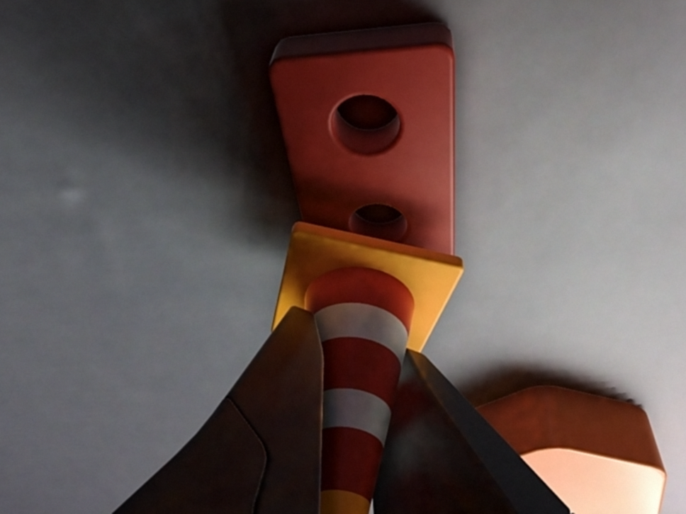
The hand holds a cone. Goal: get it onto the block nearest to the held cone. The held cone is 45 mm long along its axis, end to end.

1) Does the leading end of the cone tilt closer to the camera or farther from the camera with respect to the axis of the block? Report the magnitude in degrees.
farther, 1 deg
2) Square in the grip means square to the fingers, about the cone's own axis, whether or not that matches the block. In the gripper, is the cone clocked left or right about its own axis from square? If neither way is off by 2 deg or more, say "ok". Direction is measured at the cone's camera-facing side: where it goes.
left
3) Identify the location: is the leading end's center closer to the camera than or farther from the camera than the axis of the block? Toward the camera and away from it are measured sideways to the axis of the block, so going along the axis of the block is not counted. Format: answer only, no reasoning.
farther
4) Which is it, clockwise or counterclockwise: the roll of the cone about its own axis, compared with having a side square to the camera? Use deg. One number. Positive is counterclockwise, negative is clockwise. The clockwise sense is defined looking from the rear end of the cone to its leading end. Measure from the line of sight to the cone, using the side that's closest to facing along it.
-10
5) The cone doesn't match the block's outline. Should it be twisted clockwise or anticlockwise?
anticlockwise
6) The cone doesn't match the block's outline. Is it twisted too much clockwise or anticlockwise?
clockwise
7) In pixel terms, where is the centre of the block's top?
(372, 180)
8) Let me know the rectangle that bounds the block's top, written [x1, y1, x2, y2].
[262, 41, 457, 276]
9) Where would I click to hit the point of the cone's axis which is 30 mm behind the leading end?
(345, 455)
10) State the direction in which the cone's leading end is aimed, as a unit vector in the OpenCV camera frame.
[0.11, -0.68, 0.72]
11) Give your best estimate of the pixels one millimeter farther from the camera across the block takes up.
5.1
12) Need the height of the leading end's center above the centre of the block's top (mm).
5 mm
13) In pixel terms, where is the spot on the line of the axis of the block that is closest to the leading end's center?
(371, 201)
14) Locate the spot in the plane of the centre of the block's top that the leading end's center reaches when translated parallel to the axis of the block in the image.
(362, 272)
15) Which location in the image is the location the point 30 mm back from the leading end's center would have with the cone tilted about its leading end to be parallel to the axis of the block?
(346, 456)
